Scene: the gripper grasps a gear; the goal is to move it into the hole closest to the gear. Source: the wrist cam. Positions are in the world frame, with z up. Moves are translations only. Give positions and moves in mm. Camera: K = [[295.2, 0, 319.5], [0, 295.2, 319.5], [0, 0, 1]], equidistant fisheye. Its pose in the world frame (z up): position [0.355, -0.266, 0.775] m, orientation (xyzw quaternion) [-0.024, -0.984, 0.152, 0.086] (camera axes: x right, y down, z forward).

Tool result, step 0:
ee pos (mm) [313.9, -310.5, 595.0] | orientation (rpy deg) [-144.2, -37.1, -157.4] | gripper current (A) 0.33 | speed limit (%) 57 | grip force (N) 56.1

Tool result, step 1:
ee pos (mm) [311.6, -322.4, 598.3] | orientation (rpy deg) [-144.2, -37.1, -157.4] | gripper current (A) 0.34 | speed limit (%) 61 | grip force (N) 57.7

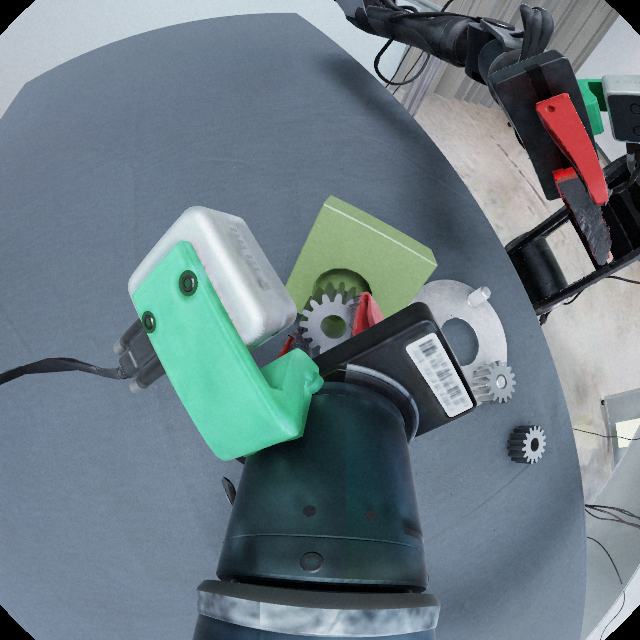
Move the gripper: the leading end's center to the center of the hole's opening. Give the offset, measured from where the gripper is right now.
[-6.2, -14.4, -6.8]
